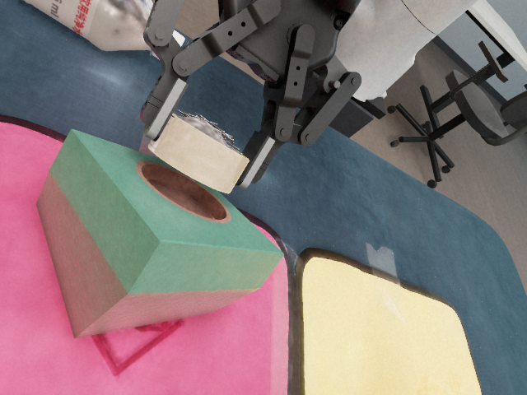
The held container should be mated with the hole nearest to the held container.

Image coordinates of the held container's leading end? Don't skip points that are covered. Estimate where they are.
(190, 169)
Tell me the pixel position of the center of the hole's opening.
(185, 191)
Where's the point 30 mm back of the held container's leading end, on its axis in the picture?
(214, 128)
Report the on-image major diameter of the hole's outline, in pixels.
97 px
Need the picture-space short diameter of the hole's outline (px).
27 px
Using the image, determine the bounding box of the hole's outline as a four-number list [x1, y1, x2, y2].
[141, 164, 226, 219]
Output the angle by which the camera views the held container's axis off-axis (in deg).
83°
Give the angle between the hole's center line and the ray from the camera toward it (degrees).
74°
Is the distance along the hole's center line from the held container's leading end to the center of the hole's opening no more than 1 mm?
no
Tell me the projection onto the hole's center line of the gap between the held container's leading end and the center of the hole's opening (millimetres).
12.1 mm
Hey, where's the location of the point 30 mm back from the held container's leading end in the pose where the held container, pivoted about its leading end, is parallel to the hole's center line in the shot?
(214, 129)
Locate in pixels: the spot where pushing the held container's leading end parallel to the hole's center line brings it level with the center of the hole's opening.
(180, 185)
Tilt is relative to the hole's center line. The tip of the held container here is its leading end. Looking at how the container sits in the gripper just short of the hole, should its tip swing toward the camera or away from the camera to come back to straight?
Its tip should swing 6° away from the camera.
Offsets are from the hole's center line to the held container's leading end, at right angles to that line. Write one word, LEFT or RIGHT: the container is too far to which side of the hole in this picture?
LEFT
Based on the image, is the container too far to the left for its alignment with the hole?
Yes
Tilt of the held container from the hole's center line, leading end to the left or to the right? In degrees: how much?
right, 1°
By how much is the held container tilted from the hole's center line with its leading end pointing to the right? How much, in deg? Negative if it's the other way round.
+1
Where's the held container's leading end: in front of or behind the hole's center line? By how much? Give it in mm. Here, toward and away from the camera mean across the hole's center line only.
Unclear from this view: somewhere between 1.0 mm in front and 9.0 mm behind. A closer look or another angle would help.
